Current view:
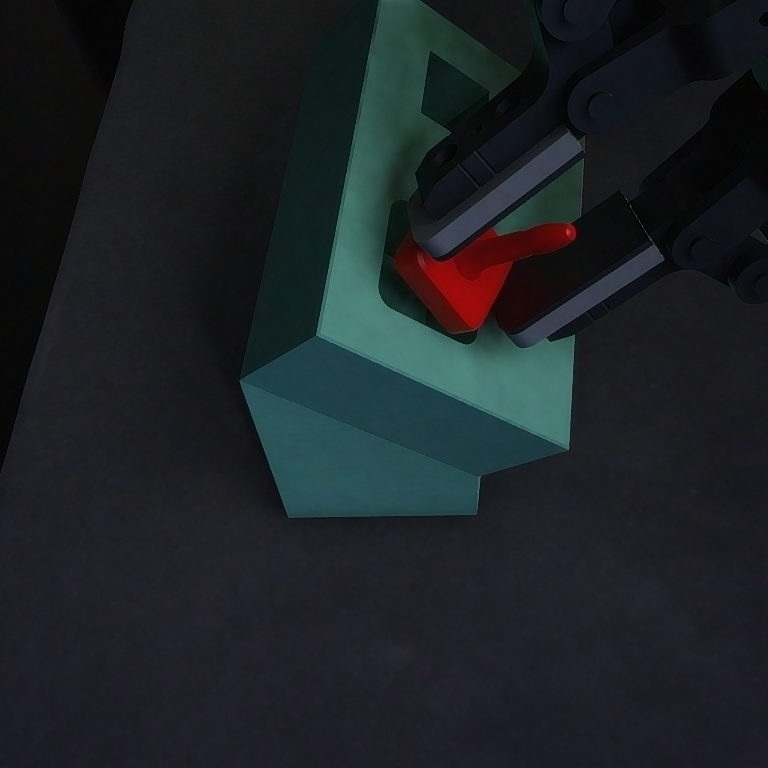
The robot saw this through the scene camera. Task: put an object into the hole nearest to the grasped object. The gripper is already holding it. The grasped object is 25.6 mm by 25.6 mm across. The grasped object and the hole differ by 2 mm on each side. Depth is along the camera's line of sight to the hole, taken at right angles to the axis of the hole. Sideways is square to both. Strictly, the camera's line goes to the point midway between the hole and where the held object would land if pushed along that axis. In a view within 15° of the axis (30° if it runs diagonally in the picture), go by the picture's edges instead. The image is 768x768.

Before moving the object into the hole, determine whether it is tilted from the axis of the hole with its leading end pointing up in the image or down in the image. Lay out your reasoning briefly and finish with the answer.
Leading end at (443, 264)
30 mm back along its center line: (547, 238)
If it were straight, that would be at (536, 210)
The difference has a component of 29.6 px down in the image
At about 4.83 px/mm, that's 29.6 / 4.83 = 6.1 mm
Its back end leans asin(6.1 / 30) = 12° that way, so its leading end points up in the image
So: up

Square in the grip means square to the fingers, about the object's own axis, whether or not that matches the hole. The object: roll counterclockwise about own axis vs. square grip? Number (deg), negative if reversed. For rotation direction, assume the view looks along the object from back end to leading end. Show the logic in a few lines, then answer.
Across its leading end, its midline runs from (411, 223) to (474, 302)
Square in the fingers, that would run from (408, 228) to (476, 297)
So it's rolled about 7° clockwise
So: -7

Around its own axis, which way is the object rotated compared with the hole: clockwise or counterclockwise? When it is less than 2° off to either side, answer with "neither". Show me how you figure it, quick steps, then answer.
Across its leading end, its midline runs from (411, 223) to (474, 302)
Matched to the hole, that would run from (405, 237) to (479, 288)
So it's rolled about 19° clockwise
So: clockwise

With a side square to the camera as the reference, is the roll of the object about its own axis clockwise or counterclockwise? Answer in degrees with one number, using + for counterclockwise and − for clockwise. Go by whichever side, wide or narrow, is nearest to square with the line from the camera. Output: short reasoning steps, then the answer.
Across its leading end, its midline runs from (411, 223) to (474, 302)
Square to the camera, that would run from (430, 209) to (456, 317)
So it's rolled about 35° counterclockwise
So: 35

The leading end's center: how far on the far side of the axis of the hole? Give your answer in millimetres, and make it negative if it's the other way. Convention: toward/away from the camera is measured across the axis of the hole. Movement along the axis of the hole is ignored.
-0.5

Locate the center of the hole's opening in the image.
(434, 272)

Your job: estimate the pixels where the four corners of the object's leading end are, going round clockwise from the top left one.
(435, 186), (494, 265), (452, 341), (386, 262)

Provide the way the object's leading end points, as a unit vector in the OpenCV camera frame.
[-0.67, 0.08, 0.74]

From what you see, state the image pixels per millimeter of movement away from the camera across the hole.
2.9

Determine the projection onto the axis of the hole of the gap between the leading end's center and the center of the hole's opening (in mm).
4.4 mm

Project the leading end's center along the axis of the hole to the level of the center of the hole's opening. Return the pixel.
(431, 270)
